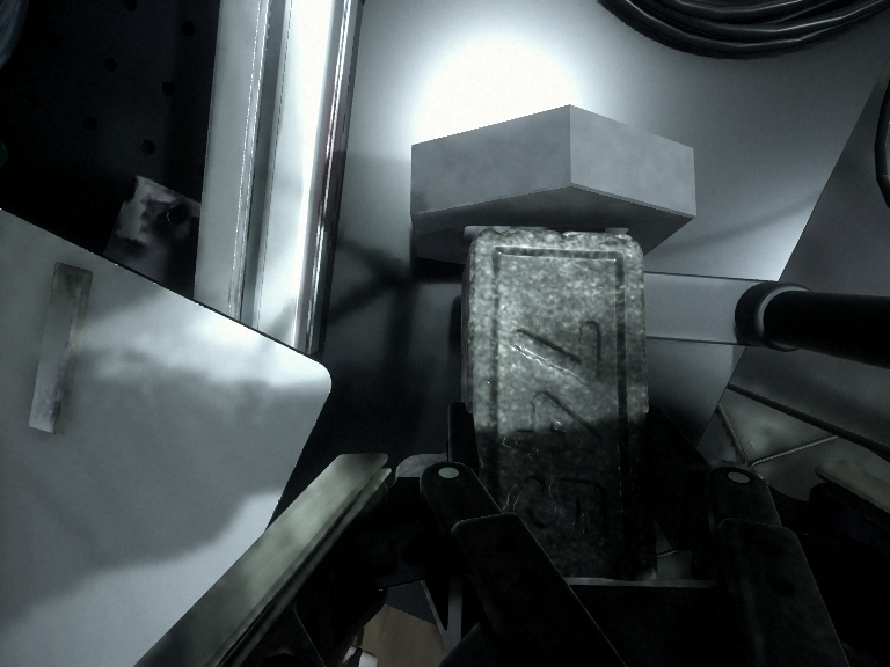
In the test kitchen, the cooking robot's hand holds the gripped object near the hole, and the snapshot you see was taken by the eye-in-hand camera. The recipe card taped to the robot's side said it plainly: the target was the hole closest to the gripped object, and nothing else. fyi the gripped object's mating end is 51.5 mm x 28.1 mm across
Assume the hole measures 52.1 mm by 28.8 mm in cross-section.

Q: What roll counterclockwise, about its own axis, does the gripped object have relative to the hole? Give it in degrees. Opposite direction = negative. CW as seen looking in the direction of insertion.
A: -1
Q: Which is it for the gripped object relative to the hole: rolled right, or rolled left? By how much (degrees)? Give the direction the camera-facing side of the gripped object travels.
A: 1° right
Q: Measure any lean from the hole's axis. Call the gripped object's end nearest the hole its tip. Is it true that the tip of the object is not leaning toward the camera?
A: Yes
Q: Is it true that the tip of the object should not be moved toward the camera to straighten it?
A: No
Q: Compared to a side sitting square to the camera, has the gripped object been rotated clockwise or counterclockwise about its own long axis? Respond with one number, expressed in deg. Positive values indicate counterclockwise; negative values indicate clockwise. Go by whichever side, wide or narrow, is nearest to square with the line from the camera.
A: -12
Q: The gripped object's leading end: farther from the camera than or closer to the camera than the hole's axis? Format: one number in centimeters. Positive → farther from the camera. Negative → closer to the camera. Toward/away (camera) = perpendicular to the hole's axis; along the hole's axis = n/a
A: -1.1
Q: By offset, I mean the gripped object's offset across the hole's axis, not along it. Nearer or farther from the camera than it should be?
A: nearer
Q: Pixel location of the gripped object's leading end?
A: (546,242)
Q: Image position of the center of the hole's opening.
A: (539,240)
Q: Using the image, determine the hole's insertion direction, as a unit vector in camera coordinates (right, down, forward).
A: [0.01, -0.99, 0.13]
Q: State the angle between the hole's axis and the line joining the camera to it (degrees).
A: 74
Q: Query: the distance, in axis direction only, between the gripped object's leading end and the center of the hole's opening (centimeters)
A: 0.4
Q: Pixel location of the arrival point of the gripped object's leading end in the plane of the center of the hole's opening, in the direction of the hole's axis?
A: (546,230)
